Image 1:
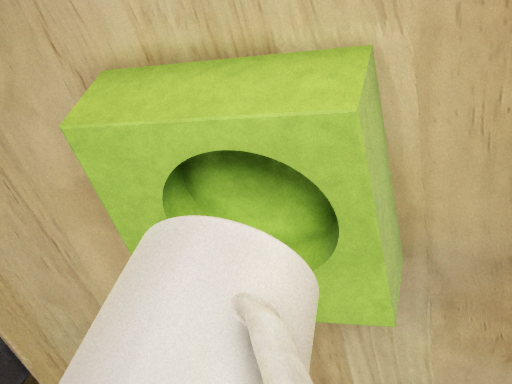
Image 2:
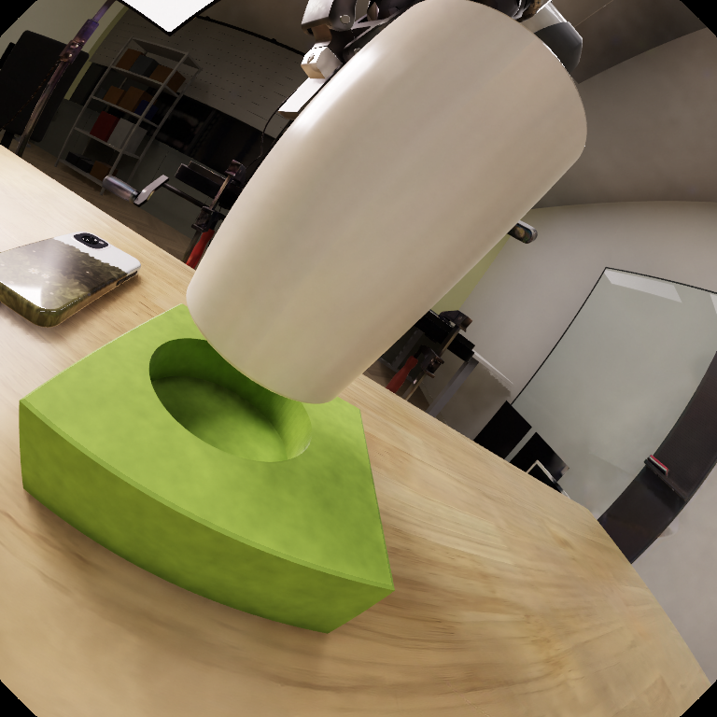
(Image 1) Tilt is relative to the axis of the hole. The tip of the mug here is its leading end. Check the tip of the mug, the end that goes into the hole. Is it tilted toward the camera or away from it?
Toward the camera
